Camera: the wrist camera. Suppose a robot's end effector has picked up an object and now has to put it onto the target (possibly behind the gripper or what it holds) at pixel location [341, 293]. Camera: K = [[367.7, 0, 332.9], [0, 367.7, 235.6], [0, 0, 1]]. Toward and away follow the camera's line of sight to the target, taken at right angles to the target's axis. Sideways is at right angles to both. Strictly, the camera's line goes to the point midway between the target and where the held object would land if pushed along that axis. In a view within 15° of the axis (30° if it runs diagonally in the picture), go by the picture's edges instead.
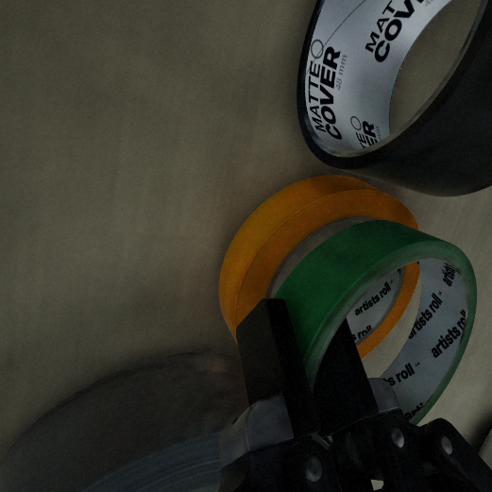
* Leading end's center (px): (356, 324)
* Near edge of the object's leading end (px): (293, 265)
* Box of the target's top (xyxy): [232, 188, 423, 382]
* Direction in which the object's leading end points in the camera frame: [-0.58, -0.31, 0.75]
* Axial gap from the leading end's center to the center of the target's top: 29 mm
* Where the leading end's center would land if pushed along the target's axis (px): (322, 290)
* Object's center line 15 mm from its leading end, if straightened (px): (378, 347)
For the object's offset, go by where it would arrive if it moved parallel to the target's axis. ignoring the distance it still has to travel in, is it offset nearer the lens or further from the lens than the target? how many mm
nearer the lens, 11 mm
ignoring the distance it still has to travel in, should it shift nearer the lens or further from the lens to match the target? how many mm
further from the lens, 11 mm
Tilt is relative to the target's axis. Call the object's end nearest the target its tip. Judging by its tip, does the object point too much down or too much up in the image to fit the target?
down
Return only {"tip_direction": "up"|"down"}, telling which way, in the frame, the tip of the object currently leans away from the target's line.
{"tip_direction": "down"}
